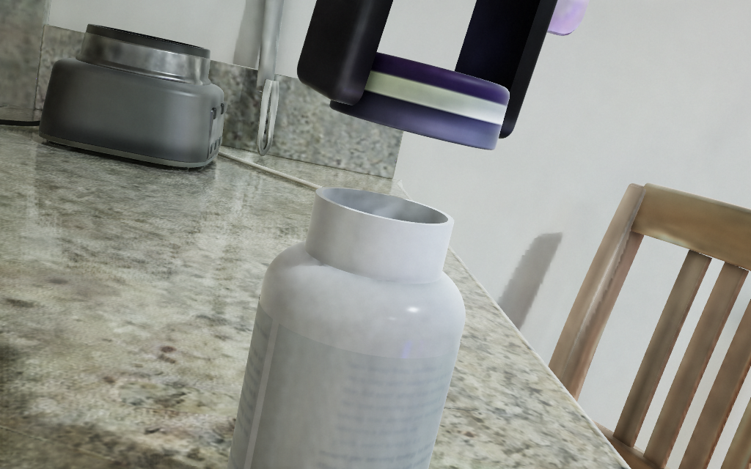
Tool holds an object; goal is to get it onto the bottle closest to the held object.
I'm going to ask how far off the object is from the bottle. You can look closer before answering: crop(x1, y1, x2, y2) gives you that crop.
crop(180, 40, 520, 380)
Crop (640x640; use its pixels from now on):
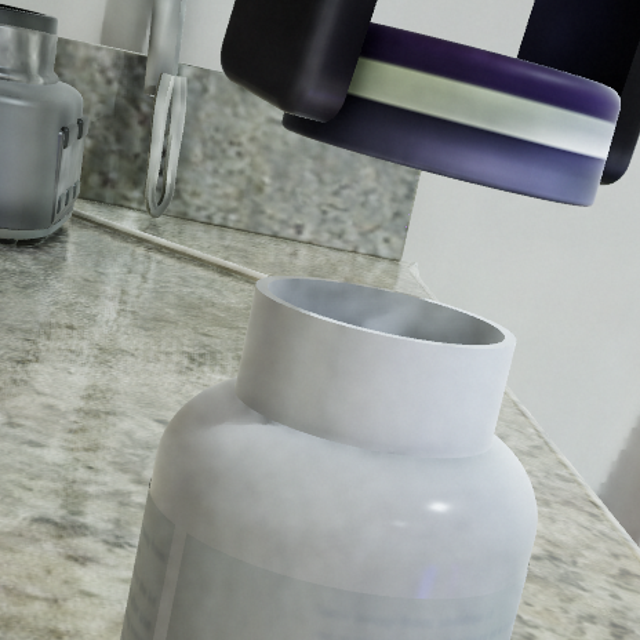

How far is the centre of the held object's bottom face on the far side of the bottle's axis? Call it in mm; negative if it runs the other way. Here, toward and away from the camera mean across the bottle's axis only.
0

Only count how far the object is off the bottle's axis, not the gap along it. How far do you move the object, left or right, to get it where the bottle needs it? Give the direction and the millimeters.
2 mm left

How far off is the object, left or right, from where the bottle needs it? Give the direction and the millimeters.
2 mm right

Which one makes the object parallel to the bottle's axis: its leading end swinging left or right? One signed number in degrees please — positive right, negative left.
2

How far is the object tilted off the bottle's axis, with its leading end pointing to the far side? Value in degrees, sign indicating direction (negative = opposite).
-1
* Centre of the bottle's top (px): x=386, y=310
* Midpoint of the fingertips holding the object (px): x=423, y=140
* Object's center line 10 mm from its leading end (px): x=457, y=87
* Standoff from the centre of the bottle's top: 19 mm
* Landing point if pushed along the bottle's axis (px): x=403, y=314
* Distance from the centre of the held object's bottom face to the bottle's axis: 2 mm
